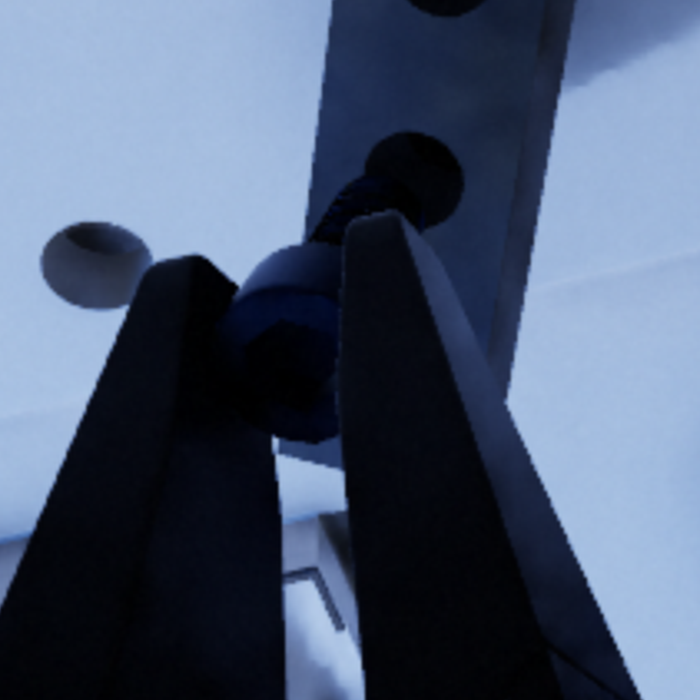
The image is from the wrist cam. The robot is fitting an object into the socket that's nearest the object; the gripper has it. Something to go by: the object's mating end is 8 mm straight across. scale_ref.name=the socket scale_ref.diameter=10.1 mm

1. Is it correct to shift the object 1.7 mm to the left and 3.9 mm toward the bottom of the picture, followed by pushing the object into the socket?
Not yet. Tilt the object's rear end 3° to the left, pivoting on its leading end. Then make that move, and slide it straight in.
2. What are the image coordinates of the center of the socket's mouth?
(413,180)
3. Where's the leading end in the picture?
(379,216)
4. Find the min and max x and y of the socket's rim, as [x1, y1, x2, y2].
[363, 131, 464, 228]
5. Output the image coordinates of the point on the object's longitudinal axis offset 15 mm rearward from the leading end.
(338,288)
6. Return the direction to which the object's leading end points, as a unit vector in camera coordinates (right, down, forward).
[0.20, -0.30, 0.93]
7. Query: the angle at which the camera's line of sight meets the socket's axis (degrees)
24
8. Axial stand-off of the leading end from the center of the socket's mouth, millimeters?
19.4 mm
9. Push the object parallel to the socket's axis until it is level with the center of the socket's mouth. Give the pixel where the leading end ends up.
(430,144)
